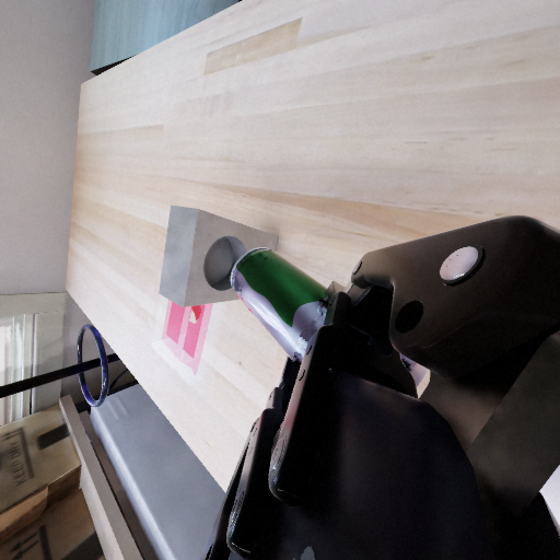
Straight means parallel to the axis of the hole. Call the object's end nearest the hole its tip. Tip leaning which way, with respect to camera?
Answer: Away from the camera.
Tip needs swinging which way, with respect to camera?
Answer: Toward the camera.
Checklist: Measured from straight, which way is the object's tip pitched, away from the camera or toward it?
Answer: The tip is pitched 10° away from the camera.
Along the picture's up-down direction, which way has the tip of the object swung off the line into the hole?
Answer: Upward
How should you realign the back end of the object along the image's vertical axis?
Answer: Tilt it up
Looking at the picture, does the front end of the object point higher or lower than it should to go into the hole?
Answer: higher
